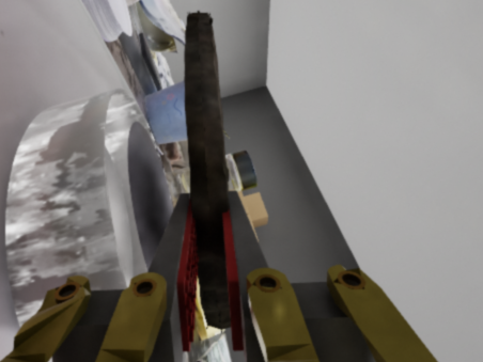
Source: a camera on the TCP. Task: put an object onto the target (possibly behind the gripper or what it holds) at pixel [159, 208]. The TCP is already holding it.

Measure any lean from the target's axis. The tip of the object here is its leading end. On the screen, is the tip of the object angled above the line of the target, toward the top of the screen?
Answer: Yes

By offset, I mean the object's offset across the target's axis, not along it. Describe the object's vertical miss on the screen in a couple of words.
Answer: Too far up

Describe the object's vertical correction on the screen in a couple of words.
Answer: Move it down

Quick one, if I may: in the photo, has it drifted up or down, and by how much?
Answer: Up, 25.6 mm
